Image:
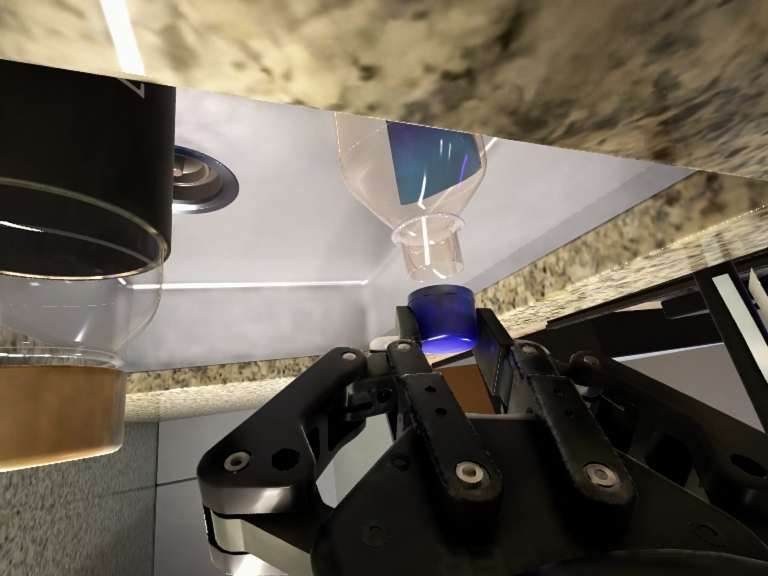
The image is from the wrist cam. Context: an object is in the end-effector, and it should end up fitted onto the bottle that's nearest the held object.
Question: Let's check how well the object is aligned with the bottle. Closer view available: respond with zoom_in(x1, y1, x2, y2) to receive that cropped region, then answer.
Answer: zoom_in(370, 230, 510, 370)
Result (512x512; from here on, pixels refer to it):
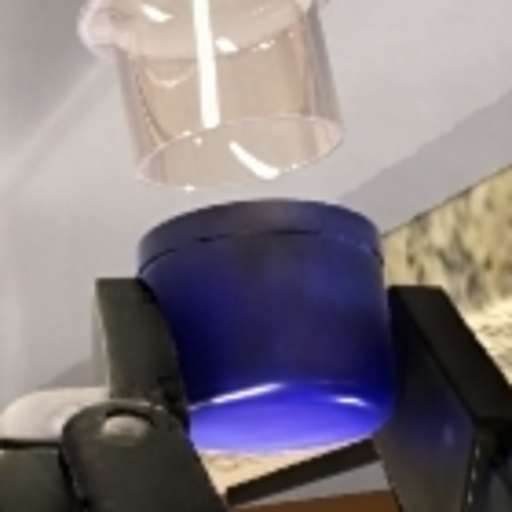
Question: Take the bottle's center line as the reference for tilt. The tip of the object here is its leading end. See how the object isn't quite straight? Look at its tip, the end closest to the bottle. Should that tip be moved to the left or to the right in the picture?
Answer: Left
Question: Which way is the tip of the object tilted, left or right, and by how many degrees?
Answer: Right, 6 degrees
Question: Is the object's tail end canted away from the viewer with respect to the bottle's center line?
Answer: no
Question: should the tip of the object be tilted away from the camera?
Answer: no
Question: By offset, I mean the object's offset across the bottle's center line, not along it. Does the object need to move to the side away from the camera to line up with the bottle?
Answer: No
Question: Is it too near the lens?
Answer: No
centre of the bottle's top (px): (239,154)
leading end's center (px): (256,246)
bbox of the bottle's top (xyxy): [134, 113, 343, 190]
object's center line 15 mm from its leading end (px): (265,361)
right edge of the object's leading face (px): (381,235)
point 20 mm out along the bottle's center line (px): (271,318)
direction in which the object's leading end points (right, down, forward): [-0.01, -0.92, 0.40]
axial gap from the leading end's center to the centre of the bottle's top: 0.0082 m
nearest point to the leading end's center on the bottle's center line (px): (251,219)
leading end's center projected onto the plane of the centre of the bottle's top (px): (244,185)
